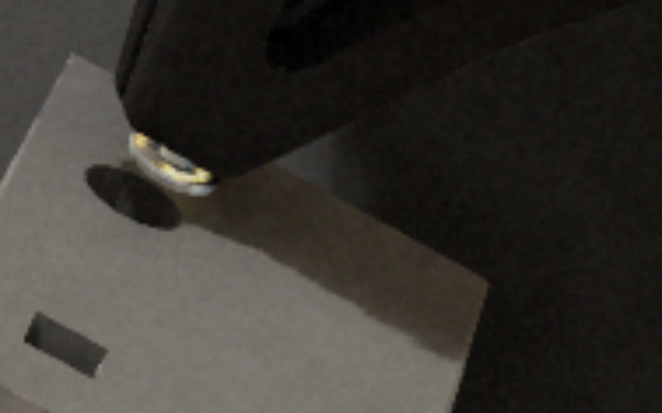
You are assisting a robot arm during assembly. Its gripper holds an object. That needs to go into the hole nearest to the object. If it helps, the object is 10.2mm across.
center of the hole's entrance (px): (133, 197)
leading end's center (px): (167, 173)
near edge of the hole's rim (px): (123, 216)
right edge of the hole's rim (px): (182, 224)
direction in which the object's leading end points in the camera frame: [-0.47, 0.79, 0.39]
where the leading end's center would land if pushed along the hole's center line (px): (156, 193)
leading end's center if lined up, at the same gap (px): (144, 178)

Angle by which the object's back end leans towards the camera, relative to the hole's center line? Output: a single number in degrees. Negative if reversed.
0

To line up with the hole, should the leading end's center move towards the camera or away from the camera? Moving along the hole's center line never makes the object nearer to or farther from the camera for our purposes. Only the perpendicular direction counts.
towards
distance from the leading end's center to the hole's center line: 4.3 mm
